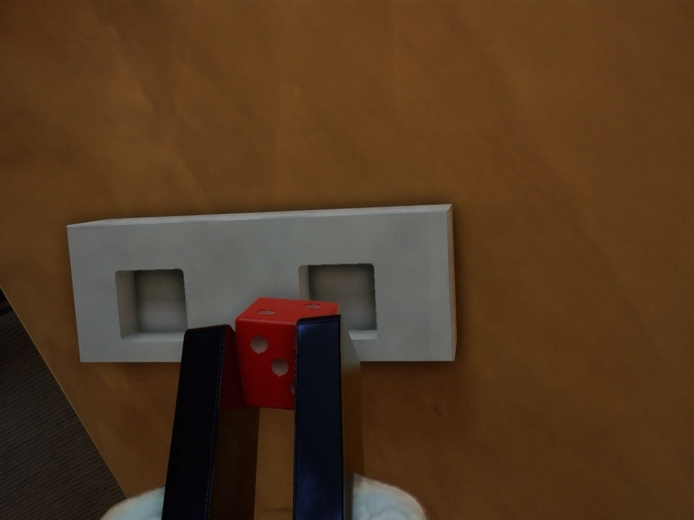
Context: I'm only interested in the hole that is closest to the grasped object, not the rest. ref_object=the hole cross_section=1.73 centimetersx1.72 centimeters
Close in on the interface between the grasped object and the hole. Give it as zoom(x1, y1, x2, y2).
zoom(170, 240, 390, 460)
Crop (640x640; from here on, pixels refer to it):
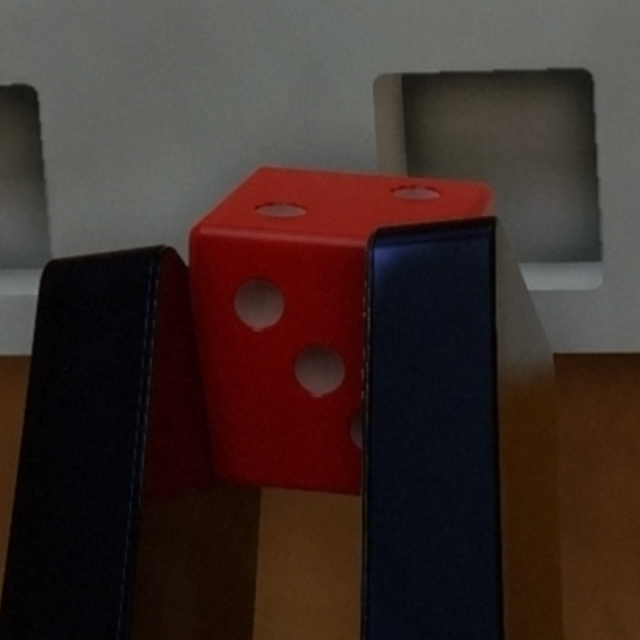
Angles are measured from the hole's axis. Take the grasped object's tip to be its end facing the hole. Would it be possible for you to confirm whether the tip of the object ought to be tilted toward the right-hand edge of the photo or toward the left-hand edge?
It ought to be tilted toward the right-hand edge.
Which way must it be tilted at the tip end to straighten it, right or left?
right
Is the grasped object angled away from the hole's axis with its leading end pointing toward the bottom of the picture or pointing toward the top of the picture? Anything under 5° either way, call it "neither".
neither
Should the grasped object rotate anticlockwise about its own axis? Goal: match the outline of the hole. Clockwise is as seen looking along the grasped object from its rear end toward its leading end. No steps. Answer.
Yes
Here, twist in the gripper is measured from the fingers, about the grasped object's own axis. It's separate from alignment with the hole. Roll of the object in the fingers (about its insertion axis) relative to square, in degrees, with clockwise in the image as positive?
10°
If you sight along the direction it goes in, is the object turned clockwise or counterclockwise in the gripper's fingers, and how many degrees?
Clockwise, 10 degrees
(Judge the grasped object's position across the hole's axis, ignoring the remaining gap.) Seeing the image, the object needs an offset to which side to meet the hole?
The right
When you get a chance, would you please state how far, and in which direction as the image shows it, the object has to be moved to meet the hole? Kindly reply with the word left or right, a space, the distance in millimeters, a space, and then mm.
right 1.9 mm
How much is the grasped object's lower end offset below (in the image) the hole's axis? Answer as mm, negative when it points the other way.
+1.5
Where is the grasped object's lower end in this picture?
(370,289)
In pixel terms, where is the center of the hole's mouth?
(487,181)
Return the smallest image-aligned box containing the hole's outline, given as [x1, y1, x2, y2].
[371, 67, 603, 291]
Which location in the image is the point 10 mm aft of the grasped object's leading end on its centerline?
(337,337)
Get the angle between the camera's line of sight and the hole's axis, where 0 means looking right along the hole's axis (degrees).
16°
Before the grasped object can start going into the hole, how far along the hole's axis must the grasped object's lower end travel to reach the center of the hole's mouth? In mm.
29.1 mm
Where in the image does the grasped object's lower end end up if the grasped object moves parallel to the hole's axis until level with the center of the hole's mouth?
(463,199)
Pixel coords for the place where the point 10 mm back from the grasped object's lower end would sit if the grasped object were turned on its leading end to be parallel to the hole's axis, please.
(328,330)
